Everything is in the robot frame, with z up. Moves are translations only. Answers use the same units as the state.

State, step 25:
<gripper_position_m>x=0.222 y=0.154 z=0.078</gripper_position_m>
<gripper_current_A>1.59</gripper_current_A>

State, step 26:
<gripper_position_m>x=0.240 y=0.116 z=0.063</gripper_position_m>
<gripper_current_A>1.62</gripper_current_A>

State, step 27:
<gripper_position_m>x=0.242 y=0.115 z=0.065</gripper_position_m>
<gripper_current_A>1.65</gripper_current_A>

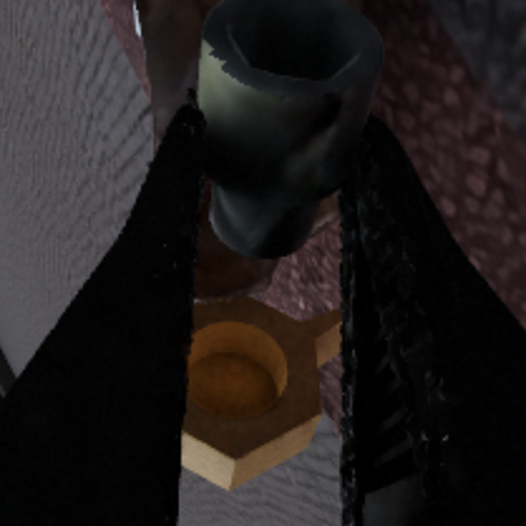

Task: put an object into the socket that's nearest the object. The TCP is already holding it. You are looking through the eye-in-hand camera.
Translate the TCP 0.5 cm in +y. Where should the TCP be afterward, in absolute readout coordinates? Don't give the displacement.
x=0.242 y=0.120 z=0.065

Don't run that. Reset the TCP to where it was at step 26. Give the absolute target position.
x=0.240 y=0.116 z=0.063

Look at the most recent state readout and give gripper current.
1.65 A
